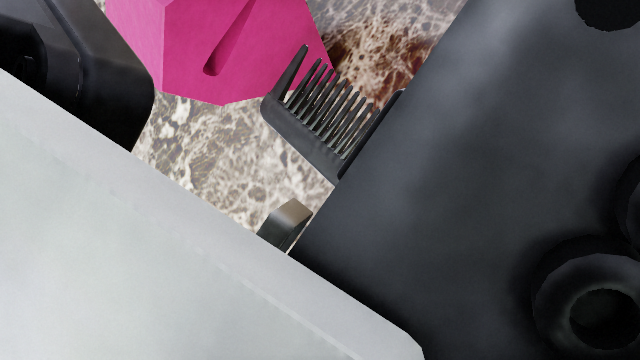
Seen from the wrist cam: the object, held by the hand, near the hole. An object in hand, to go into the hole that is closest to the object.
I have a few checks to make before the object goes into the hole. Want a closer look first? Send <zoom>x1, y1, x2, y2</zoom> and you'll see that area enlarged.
<zoom>150, 0, 390, 240</zoom>
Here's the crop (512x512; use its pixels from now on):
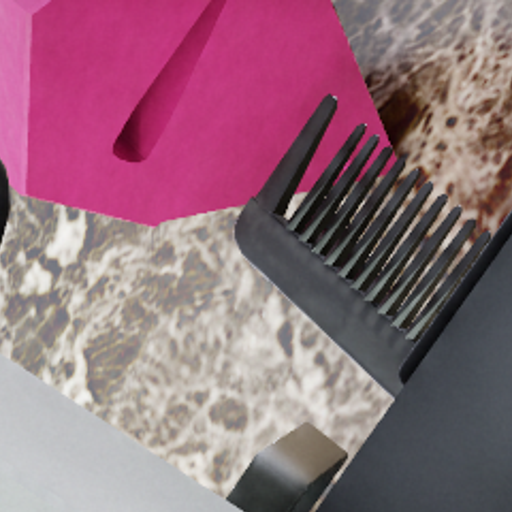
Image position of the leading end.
(279, 166)
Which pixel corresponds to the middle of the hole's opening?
(174, 75)
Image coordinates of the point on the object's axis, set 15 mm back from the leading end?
(350, 228)
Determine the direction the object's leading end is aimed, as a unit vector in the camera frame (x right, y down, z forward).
[-0.66, -0.63, 0.41]
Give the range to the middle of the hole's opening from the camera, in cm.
17.6 cm
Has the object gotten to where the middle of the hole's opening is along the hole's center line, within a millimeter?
no
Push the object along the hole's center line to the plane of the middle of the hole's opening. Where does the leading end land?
(190, 90)
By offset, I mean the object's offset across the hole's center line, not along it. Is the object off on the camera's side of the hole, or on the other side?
the other side
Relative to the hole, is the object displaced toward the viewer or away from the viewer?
Away from the viewer
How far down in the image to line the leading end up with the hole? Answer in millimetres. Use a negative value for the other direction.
0
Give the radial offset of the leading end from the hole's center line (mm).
4 mm
